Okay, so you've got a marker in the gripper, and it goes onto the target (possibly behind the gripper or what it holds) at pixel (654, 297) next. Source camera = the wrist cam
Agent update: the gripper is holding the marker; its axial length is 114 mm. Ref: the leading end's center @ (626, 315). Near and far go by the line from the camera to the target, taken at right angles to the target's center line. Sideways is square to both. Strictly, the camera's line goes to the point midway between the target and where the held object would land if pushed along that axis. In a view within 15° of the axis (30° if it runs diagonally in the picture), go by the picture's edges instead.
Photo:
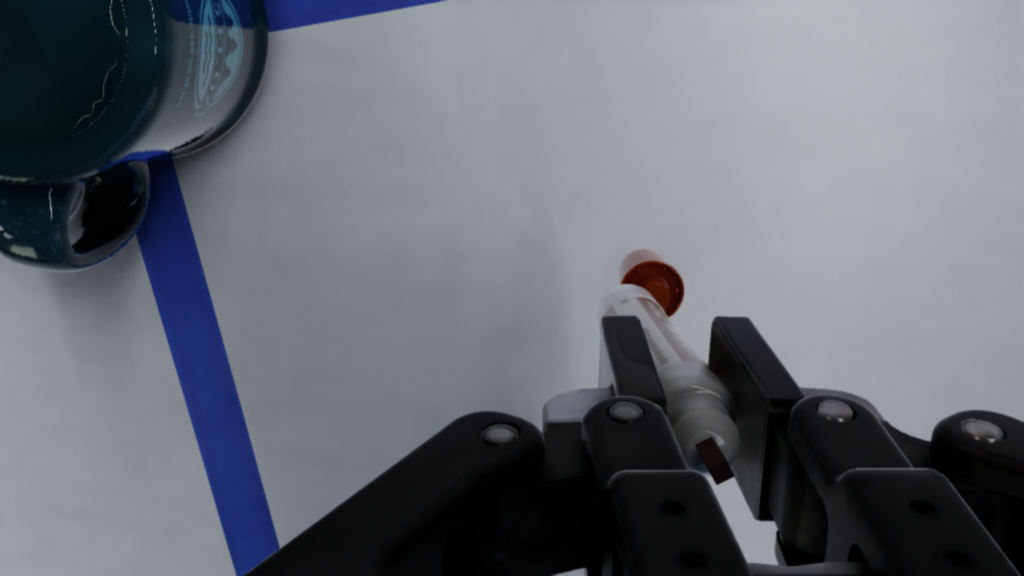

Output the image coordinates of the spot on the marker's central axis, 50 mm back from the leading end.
(655, 363)
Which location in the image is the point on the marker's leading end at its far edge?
(637, 344)
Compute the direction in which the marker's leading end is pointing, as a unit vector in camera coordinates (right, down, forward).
[0.00, -0.18, 0.98]
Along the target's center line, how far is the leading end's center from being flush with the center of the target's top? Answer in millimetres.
2.4 mm
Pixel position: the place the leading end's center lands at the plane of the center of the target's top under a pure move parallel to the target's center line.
(625, 312)
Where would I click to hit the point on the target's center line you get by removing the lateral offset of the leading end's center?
(655, 300)
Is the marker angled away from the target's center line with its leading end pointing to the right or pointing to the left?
left
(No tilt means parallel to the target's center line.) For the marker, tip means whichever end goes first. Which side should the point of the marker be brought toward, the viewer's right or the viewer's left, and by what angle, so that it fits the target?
The viewer's right, 3.6°
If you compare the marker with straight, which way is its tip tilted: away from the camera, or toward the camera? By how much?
Away from the camera, 4.3 degrees
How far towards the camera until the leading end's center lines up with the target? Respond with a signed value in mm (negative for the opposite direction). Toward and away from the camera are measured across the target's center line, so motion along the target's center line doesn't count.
1.2
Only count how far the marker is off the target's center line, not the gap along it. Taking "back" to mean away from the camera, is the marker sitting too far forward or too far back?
too far back
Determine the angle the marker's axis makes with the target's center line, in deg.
5.6°
